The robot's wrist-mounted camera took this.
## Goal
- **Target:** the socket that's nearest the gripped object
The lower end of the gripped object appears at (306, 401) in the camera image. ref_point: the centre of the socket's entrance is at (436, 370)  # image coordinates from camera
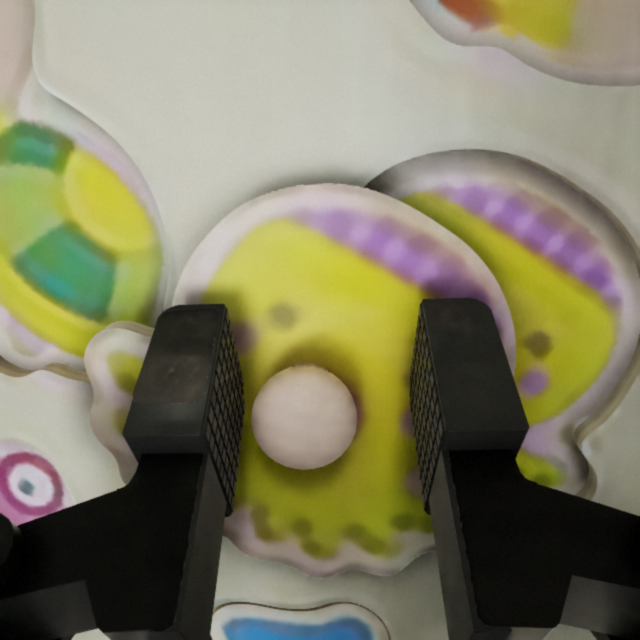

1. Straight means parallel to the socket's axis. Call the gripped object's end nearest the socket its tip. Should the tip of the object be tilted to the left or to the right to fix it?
The tip should be tilted to the right.

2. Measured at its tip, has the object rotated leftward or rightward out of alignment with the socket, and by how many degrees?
Leftward, 7°

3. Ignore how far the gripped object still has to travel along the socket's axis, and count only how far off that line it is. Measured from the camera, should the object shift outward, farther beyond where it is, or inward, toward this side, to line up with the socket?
Inward

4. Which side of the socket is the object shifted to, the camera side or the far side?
The far side, 5 mm.
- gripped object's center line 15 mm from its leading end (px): (302, 455)
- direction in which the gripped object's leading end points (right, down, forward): [0.01, -0.28, 0.96]
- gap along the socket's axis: 5 mm
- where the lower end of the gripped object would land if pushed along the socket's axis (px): (312, 387)
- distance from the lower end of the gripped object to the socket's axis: 19 mm
